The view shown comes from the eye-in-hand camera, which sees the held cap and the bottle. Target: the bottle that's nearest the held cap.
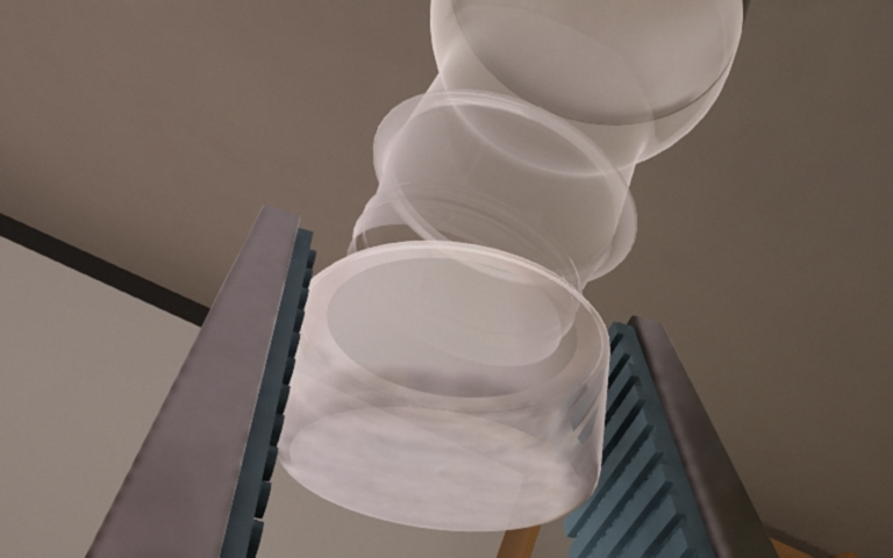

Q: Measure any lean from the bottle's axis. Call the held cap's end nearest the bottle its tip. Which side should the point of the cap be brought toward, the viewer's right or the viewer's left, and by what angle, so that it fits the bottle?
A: The viewer's right, 13.9°
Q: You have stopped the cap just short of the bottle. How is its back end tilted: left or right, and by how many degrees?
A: Right, 13.9°
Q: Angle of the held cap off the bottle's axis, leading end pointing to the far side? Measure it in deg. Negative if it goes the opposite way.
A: 7.1
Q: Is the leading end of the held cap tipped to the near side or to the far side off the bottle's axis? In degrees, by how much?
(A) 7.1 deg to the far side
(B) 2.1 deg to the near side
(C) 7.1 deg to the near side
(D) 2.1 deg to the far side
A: A
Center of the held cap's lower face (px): (450, 336)
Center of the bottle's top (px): (459, 284)
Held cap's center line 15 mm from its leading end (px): (437, 437)
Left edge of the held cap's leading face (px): (296, 301)
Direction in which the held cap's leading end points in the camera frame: [0.11, -0.80, 0.60]
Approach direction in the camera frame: [0.37, -0.78, 0.50]
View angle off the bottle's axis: 59.7 deg
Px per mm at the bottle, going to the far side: 3.6
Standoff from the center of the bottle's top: 8.1 mm
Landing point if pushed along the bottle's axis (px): (471, 289)
